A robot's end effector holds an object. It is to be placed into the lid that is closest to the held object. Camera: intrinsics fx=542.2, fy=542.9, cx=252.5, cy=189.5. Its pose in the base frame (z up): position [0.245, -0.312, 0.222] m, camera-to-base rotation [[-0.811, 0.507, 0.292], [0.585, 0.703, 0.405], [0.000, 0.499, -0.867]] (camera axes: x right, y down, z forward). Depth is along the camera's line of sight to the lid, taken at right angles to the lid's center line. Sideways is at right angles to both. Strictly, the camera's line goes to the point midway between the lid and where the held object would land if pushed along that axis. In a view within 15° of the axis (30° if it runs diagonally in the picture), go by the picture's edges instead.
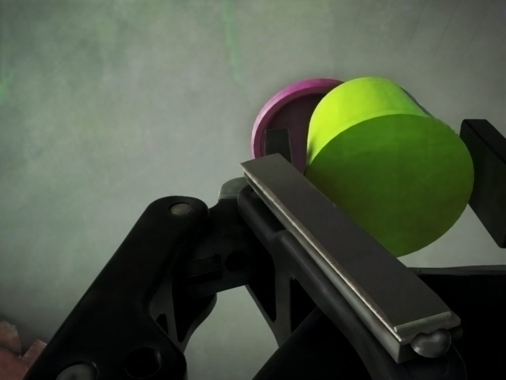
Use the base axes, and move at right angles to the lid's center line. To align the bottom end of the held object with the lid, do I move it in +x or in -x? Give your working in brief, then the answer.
Move right ≈ -17.8 mm, along [-0.97, 0.26, 0.00]
Move away from the camera ≈ 8.7 mm, along [0.26, 0.97, 0.00]
x: -17.8 × -0.97 + 8.7 × 0.26 = 19.5 mm
Answer: +x

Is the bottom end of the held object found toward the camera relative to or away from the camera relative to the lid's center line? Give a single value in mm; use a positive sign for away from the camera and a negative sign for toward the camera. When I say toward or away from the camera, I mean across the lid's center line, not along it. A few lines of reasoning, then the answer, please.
Leading end at (362, 126), lid at (315, 143)
Gap along the axis ≈ 16.7 mm
Pushed straight in, it lands at (354, 108)
Its miss has a component of 20.8 px toward the camera
Scale that way ≈ 2.39 px/mm
Offset = 20.8 / 2.39 = 8.7 mm
Answer: -8.7

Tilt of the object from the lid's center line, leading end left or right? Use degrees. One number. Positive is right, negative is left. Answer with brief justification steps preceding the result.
Leading end at (362, 126)
30 mm back along its center line: (379, 163)
If it were straight, that would be at (379, 166)
The difference has a component of 1.1 px right
At about 3.42 px/mm, that's 1.1 / 3.42 = 0.3 mm
Its back end leans asin(0.3 / 30) = 1° that way, so its leading end points left
Answer: -1

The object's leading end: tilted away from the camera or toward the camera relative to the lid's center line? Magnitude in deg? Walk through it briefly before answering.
If it were straight, the object would be seen about 26° from end-on
It's seen about 24° from end-on
Its back end leans 26 - 24 = 2° toward the camera, so its leading end points away from the camera
Answer: Away, 2°

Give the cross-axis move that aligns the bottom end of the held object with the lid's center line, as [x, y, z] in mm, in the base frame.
[19.5, 3.8, 0.0]

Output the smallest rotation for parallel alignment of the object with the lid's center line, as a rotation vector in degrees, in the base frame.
[-2, 1, 0]

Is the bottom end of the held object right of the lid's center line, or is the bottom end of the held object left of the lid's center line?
Right

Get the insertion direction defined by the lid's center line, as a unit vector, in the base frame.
[0.00, 0.00, -1.00]

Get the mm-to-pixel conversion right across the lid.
2.6

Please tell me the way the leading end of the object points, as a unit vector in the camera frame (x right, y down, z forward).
[0.00, -0.47, 0.88]

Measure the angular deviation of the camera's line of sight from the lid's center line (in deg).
26°
